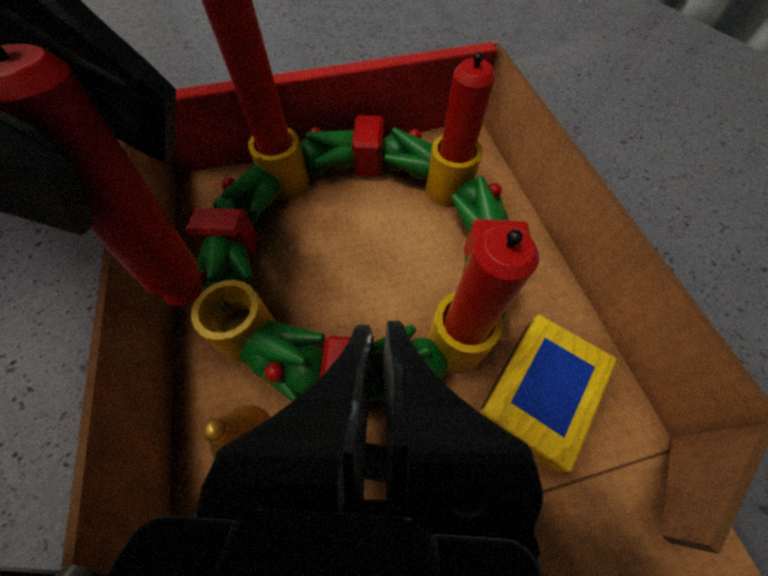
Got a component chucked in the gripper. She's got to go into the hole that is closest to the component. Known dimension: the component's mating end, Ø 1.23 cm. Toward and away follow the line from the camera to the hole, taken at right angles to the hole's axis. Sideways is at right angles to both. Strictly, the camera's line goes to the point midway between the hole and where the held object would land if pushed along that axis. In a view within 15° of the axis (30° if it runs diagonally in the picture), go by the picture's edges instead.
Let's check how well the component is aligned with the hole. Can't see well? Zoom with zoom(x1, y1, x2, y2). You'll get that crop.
zoom(110, 150, 330, 370)
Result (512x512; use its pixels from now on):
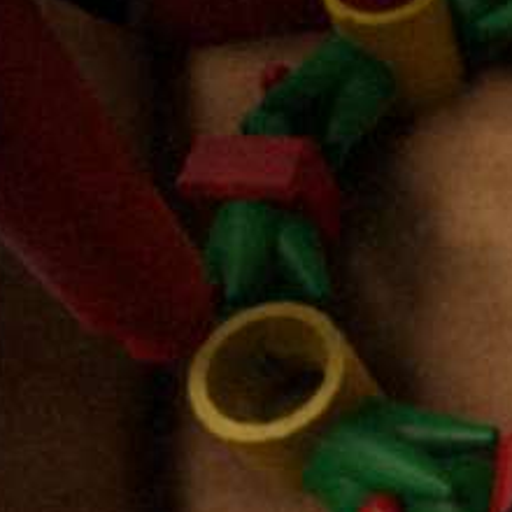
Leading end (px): x=174, y=330
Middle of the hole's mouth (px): x=267, y=368
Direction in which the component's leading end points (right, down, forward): [-0.03, 0.56, 0.83]
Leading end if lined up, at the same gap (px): x=232, y=330
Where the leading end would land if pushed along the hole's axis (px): x=214, y=368
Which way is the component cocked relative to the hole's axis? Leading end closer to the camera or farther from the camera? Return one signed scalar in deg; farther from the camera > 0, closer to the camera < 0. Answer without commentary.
-2.7
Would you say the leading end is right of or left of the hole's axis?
Left
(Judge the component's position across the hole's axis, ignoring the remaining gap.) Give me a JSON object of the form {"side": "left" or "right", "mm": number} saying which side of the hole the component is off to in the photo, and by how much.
{"side": "left", "mm": 5}
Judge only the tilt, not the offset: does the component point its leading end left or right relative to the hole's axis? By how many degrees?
Left, 5.6°
